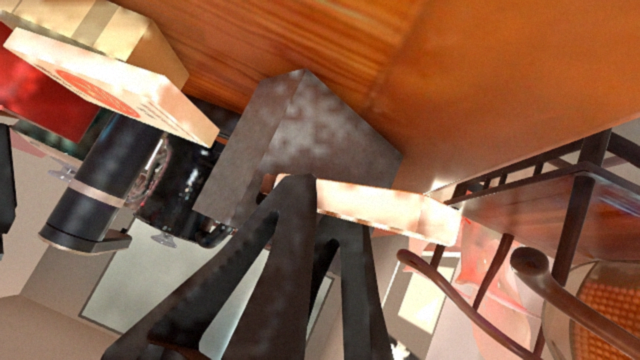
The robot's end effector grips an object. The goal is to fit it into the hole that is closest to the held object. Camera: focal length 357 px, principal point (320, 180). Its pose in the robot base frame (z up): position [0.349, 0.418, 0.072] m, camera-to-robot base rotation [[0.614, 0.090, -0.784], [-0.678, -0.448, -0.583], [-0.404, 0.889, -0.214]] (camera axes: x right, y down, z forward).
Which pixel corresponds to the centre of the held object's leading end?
(279, 188)

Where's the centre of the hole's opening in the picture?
(283, 199)

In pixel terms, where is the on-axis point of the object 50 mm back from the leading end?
(373, 208)

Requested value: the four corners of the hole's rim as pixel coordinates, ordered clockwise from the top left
(269, 171), (310, 196), (297, 225), (253, 202)

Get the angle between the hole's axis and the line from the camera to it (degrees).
33°

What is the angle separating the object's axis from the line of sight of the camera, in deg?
34°

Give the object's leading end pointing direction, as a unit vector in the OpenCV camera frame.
[-0.63, -0.09, 0.77]

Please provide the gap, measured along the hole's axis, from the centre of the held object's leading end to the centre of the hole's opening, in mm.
3.9 mm

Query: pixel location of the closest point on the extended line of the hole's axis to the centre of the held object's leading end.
(288, 200)

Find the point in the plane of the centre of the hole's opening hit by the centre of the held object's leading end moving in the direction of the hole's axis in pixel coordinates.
(274, 187)

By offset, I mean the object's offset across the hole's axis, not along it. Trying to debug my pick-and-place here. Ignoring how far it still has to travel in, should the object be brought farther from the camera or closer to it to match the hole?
Farther

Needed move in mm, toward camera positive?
-5.5 mm

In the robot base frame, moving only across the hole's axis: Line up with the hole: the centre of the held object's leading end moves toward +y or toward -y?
-y

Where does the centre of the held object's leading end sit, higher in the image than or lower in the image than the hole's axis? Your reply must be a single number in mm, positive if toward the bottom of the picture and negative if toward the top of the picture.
-4.0

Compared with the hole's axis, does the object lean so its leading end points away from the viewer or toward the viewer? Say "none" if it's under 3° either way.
none

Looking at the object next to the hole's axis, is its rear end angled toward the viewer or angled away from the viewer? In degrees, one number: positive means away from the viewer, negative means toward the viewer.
+1

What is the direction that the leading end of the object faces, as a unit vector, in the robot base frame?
[-1.00, 0.02, 0.01]

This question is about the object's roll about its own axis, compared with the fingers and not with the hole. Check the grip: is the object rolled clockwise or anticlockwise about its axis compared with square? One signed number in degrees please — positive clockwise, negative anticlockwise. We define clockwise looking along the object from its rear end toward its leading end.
-11

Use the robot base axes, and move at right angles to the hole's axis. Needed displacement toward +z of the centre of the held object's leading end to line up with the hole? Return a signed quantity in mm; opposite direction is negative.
+2.5

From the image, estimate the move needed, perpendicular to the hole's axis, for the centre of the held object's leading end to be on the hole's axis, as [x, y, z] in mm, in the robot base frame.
[0.0, -6.3, 2.5]

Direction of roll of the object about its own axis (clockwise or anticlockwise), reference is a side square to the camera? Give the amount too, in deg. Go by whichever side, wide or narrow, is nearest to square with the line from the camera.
clockwise, 6°

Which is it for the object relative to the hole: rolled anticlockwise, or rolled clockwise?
anticlockwise

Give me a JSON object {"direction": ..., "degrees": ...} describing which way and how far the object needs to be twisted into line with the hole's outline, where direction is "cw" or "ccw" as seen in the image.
{"direction": "cw", "degrees": 10}
